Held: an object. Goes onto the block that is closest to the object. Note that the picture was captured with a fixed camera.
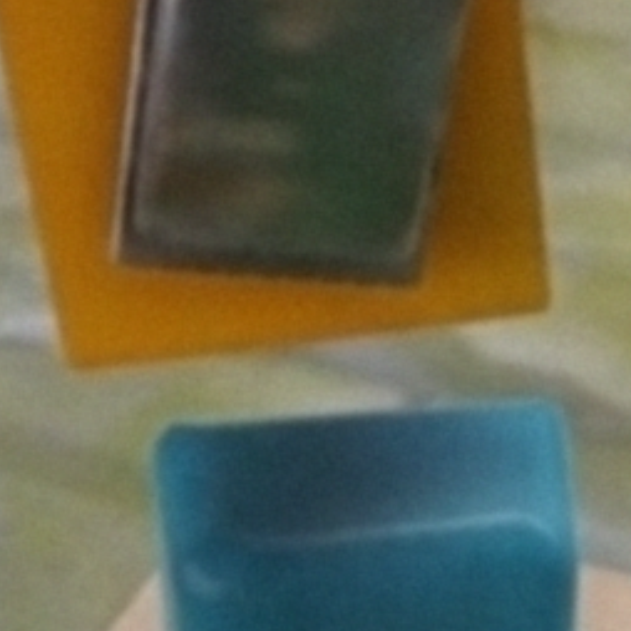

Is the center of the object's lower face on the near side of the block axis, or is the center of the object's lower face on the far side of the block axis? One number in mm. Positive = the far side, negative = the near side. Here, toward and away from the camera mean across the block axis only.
7.6
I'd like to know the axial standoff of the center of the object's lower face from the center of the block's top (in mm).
10.9 mm
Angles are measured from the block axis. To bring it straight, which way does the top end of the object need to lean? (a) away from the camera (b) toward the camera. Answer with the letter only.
b
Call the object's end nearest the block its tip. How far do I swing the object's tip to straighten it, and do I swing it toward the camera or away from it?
6°, away from the camera
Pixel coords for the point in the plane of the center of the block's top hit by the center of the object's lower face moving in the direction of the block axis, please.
x=318, y=414
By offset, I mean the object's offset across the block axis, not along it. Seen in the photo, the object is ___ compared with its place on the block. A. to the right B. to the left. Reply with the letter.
B
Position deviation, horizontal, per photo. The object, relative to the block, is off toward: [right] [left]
Left
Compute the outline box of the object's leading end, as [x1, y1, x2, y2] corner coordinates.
[68, 205, 555, 384]
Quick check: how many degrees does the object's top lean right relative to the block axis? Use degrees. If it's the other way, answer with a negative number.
-7
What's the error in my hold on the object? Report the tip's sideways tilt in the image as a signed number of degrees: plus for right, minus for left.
7°
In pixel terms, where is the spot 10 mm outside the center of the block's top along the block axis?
x=370, y=357
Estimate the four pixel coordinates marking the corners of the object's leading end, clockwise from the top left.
x=98, y=259, x=531, y=205, x=555, y=323, x=68, y=384
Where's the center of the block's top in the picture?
x=371, y=474
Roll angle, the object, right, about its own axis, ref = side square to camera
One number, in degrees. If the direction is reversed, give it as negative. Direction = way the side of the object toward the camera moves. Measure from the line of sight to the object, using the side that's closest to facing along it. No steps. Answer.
-4
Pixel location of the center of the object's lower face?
x=314, y=289
